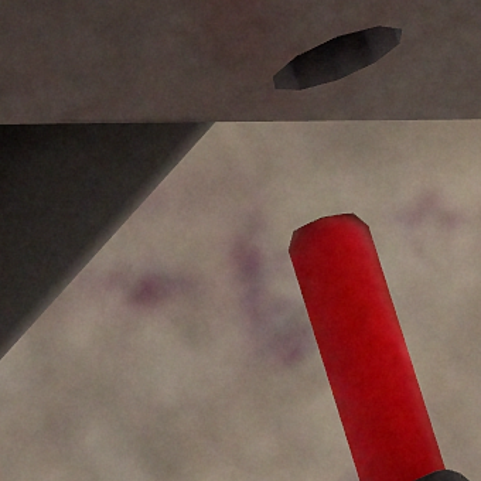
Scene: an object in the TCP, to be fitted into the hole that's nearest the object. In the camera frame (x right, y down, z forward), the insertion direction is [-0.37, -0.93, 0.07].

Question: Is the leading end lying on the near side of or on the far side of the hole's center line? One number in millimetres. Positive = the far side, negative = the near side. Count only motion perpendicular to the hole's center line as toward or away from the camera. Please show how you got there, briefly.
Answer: Leading end at (321, 217), hole at (337, 59)
Gap along the axis ≈ 7.9 mm
Pushed straight in, it lands at (282, 116)
Its miss has a component of 33.2 px to the far side
Scale that way ≈ 3.92 px/mm
Offset = 33.2 / 3.92 = 8.5 mm
Answer: +8.5
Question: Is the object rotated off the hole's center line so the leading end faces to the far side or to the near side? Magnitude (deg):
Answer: 0°
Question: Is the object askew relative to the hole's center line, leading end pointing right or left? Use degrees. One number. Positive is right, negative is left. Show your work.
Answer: Leading end at (321, 217)
10 mm back along its center line: (362, 349)
If it were straight, that would be at (371, 345)
The difference has a component of 9.6 px left
At about 13.94 px/mm, that's 9.6 / 13.94 = 0.7 mm
Its back end leans asin(0.7 / 10) = 4° that way, so its leading end points right
Answer: +4
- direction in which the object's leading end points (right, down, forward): [-0.30, -0.95, 0.07]
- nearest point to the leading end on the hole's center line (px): (382, 172)
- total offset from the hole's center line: 9.8 mm
